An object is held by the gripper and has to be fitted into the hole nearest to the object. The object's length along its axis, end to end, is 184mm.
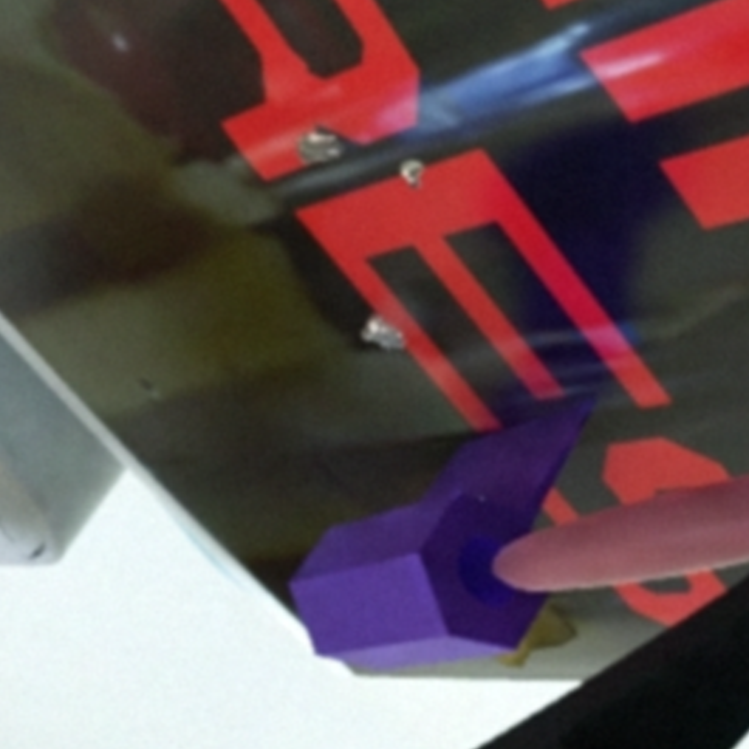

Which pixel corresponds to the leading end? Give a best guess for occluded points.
[499, 570]
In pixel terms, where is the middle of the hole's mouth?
[488, 571]
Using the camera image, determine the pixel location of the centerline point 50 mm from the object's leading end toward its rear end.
[716, 523]
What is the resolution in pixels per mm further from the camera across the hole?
4.7
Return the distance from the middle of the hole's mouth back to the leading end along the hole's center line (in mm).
8.5 mm
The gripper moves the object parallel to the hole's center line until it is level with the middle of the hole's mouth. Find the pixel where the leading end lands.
[467, 577]
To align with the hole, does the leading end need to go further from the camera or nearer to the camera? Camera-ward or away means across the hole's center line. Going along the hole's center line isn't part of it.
further
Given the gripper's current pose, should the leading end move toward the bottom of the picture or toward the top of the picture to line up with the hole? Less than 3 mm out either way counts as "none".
none
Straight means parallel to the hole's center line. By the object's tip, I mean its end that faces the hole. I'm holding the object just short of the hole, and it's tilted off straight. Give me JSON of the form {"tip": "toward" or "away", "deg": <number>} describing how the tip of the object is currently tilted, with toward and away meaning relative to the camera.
{"tip": "away", "deg": 2}
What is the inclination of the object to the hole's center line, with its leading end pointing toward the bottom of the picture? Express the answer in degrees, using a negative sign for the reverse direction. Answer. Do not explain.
-1
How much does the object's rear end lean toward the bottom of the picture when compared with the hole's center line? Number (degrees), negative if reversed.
+1
